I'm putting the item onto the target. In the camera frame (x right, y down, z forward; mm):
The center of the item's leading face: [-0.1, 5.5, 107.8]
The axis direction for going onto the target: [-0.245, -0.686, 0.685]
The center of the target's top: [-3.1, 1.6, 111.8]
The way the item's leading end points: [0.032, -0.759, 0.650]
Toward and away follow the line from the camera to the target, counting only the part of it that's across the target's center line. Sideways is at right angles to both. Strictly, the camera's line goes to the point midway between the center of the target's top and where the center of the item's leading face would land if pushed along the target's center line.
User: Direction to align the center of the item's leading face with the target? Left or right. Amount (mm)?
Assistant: left, 1.6 mm
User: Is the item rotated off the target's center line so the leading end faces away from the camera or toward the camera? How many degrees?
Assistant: toward, 1°
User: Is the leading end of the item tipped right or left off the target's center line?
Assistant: right
